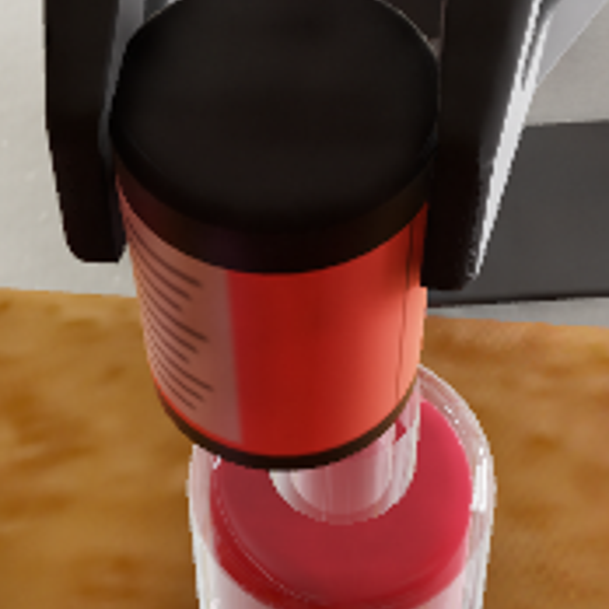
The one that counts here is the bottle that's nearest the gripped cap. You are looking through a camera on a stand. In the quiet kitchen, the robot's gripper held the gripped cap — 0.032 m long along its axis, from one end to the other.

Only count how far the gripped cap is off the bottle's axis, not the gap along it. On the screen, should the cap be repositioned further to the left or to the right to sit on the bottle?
It should be repositioned further to the right.
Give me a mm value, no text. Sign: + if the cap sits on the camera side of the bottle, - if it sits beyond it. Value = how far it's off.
-0.7
